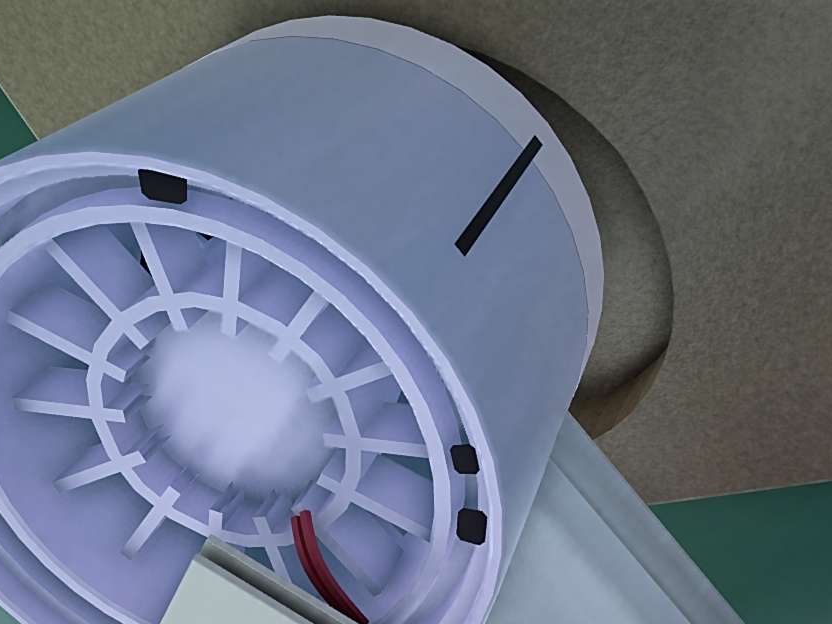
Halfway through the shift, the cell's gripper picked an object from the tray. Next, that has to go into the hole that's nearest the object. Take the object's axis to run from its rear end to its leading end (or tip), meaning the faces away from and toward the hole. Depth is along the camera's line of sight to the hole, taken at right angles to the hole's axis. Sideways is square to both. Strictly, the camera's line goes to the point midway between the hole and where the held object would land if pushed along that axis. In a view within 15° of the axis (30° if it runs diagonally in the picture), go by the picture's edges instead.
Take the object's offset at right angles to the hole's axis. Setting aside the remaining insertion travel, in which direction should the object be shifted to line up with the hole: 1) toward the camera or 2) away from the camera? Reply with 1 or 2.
2

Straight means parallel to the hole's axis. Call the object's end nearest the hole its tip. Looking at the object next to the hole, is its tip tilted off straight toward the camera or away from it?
Its tip is tilted off away from the camera.

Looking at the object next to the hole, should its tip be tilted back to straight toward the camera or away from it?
Its tip should be tilted back toward the camera.

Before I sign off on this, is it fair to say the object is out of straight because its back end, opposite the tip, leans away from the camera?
No

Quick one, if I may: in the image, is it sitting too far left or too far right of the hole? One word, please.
left

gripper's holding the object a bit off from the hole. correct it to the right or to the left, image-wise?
to the right

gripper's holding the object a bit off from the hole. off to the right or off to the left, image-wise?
to the left
